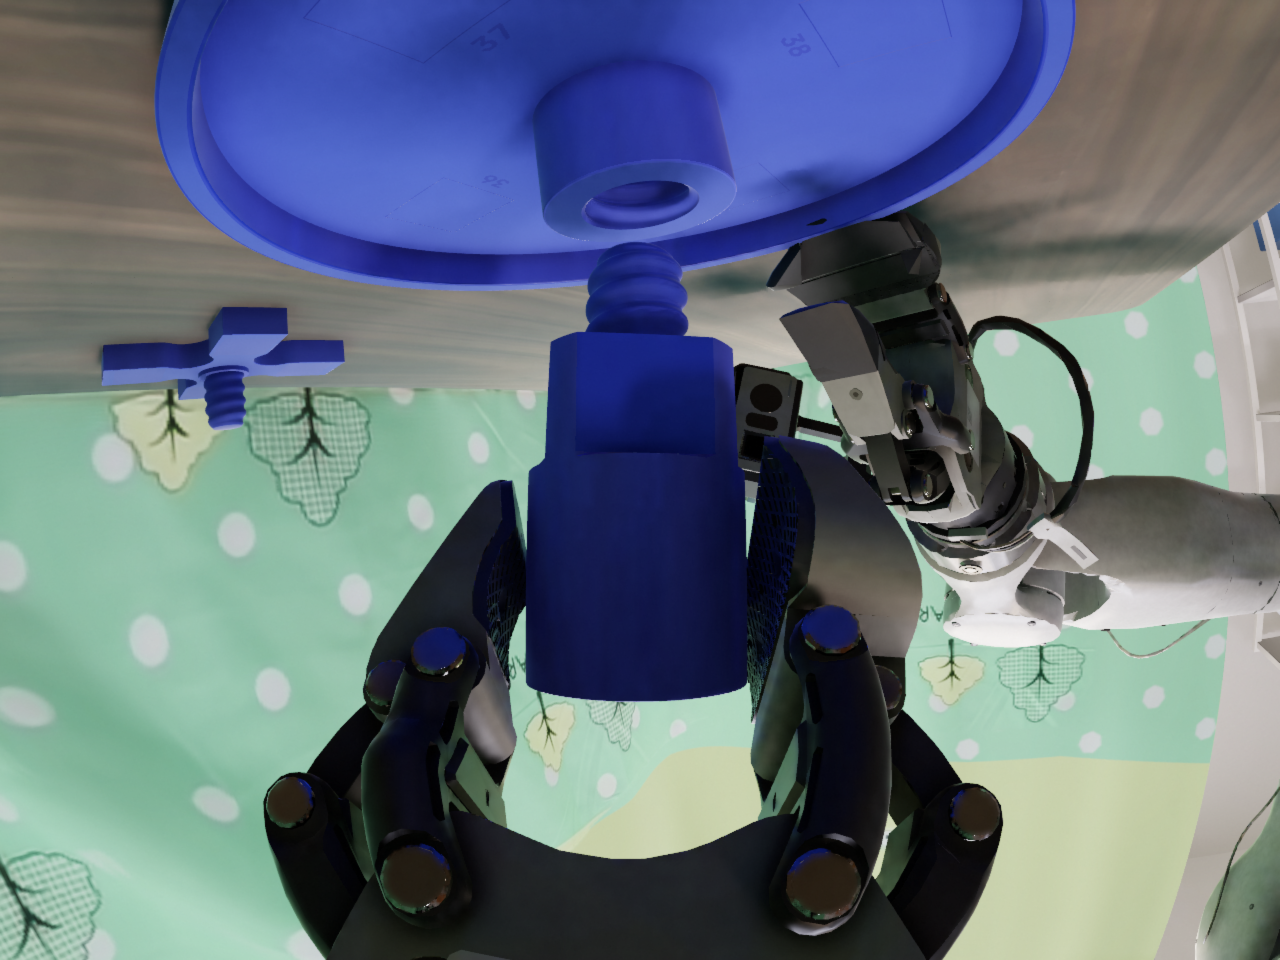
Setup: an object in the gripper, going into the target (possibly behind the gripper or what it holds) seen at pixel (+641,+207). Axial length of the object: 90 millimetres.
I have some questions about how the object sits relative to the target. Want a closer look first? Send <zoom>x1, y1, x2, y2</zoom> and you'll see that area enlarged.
<zoom>290, 40, 870, 620</zoom>
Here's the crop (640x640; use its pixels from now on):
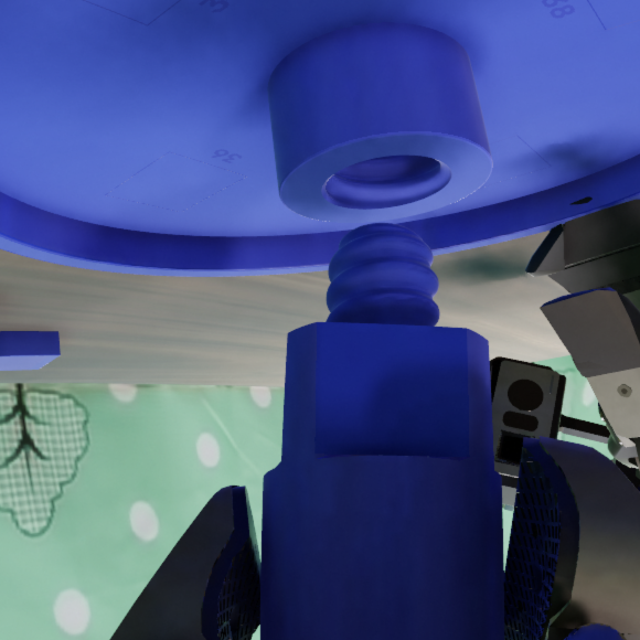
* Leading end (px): (382, 243)
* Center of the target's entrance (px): (387, 184)
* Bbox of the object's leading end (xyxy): [338, 220, 425, 263]
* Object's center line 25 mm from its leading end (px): (382, 356)
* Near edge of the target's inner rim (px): (384, 157)
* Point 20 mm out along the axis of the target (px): (402, 276)
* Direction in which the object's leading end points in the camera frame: [0.00, -0.98, 0.18]
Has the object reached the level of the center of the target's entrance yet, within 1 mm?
No
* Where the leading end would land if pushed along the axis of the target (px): (374, 193)
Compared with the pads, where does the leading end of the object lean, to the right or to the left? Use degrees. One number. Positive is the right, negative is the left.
1
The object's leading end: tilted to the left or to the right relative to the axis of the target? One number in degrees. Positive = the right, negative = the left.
7
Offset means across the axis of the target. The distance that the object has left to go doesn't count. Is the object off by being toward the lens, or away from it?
Away from the lens, 3.5 mm.
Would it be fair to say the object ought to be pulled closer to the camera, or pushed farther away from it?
pulled
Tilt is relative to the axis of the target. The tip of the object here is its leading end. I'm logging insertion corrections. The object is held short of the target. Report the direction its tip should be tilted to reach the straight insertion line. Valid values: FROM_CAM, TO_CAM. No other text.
TO_CAM
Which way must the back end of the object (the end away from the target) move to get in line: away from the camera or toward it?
Away from the camera
